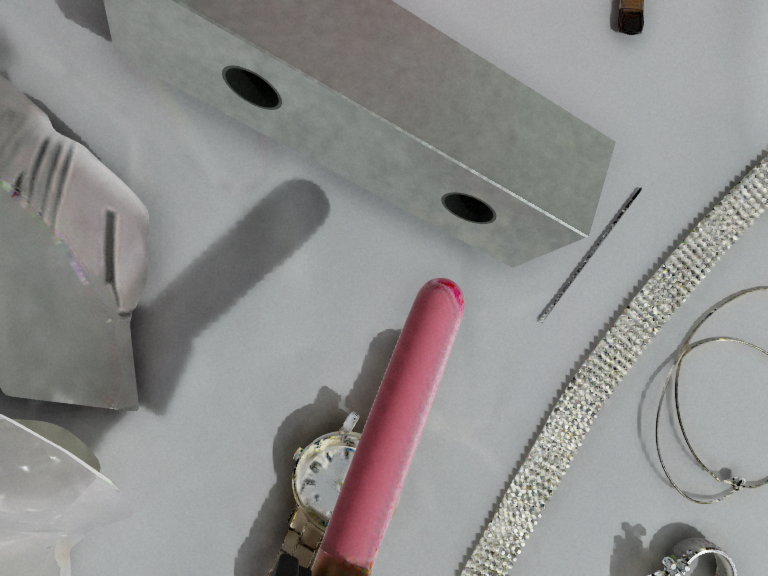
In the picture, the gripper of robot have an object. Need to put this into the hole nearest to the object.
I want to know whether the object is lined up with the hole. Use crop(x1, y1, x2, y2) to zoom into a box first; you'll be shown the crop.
crop(330, 160, 650, 480)
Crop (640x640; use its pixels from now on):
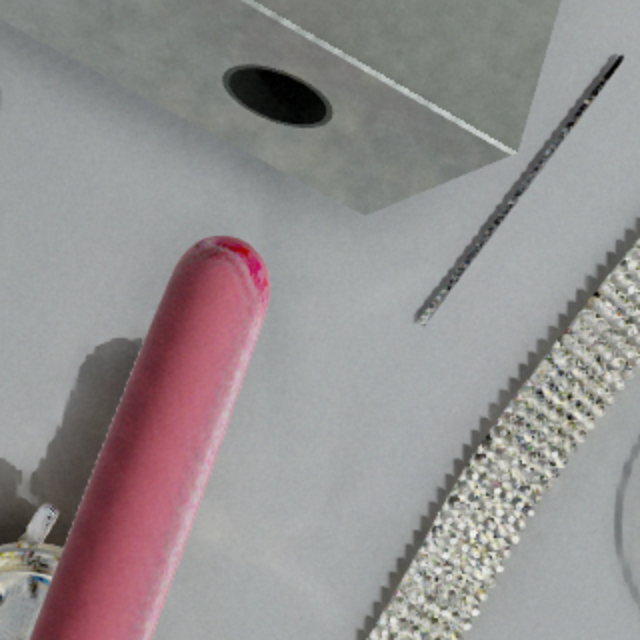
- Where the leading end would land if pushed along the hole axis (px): (286, 107)
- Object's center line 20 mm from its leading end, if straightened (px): (185, 381)
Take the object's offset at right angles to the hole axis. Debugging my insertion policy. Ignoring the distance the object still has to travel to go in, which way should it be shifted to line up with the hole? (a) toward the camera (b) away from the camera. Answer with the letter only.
a
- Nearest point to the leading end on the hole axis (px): (226, 232)
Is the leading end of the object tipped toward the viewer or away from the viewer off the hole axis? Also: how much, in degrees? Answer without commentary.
2 deg away
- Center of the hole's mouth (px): (277, 97)
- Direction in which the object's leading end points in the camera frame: [0.36, -0.87, 0.34]
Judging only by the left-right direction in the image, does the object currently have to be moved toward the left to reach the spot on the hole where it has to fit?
Yes
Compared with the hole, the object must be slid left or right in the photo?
Left
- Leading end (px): (237, 241)
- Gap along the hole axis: 21.0 mm
